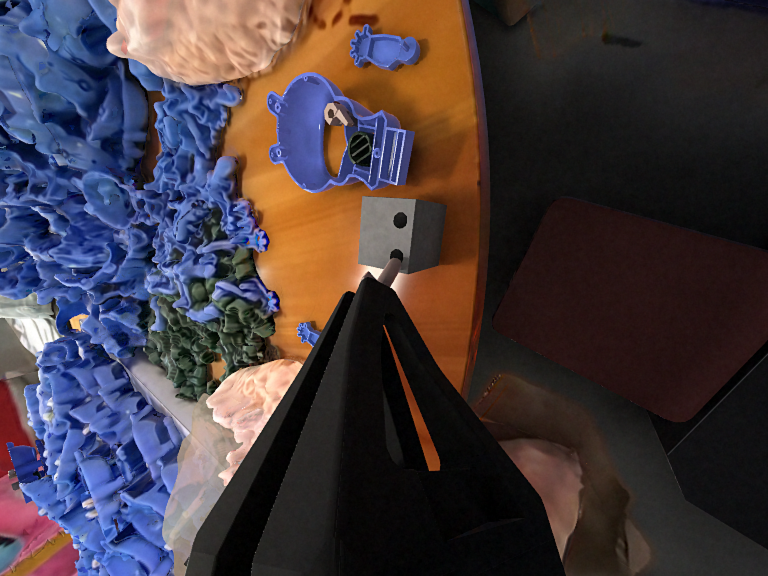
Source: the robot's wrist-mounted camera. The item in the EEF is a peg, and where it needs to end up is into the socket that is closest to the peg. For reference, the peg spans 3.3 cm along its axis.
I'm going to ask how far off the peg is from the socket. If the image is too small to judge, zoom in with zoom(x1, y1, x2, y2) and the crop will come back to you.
zoom(330, 230, 430, 330)
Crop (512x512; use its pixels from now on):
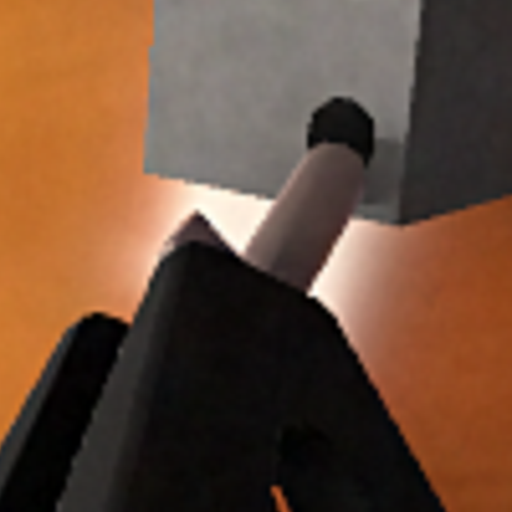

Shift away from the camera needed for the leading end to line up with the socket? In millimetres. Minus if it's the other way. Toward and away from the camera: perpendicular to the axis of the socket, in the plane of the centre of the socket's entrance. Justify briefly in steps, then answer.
Leading end at (335, 173), socket at (341, 136)
Gap along the axis ≈ 3.1 mm
Pushed straight in, it lands at (352, 170)
Its miss has a component of 5.0 px closer to the camera
Scale that way ≈ 9.26 px/mm
Offset = 5.0 / 9.26 = 0.5 mm
Answer: +0.5

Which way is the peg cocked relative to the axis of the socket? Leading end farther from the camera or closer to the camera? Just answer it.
Farther

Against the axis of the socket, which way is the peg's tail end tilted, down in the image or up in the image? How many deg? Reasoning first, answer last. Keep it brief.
Leading end at (335, 173)
10 mm back along its center line: (303, 225)
If it were straight, that would be at (276, 185)
The difference has a component of 44.3 px down in the image
At about 11.65 px/mm, that's 44.3 / 11.65 = 3.8 mm
Its tail end leans asin(3.8 / 10) = 22° that way, so its leading end points up in the image
Answer: Down, 22 degrees
